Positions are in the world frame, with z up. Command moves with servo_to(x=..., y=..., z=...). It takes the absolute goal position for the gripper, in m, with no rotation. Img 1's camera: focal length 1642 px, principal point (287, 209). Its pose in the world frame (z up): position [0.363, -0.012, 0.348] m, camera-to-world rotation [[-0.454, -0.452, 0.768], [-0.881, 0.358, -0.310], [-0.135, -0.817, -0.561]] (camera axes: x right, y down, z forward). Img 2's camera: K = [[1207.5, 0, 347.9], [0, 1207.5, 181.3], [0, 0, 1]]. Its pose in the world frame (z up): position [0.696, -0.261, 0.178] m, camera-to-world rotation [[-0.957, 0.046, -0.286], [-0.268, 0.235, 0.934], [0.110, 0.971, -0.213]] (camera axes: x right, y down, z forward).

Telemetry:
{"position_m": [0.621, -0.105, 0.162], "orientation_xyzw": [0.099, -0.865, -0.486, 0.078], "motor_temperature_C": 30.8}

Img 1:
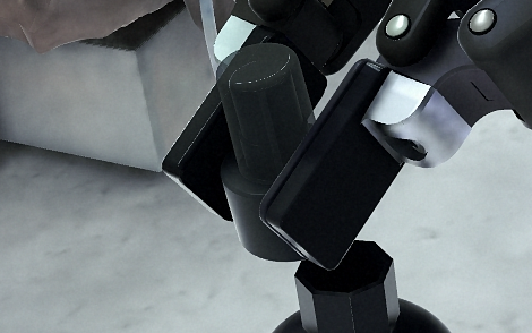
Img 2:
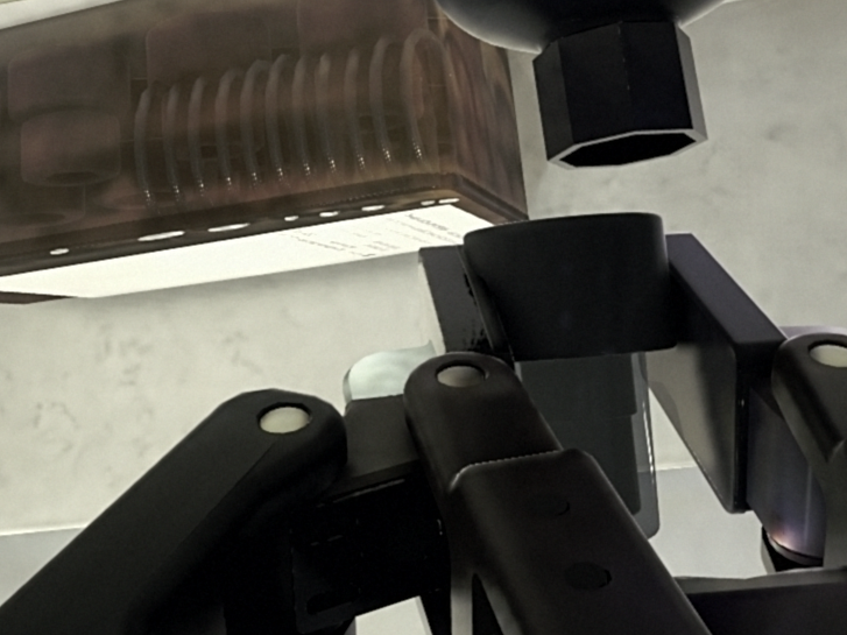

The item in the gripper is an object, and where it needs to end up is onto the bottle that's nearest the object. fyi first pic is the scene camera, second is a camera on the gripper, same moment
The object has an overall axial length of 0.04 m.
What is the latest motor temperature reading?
30.8 C

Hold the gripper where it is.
servo_to(x=0.621, y=-0.105, z=0.162)

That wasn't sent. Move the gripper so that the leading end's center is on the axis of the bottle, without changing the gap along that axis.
servo_to(x=0.613, y=-0.110, z=0.162)
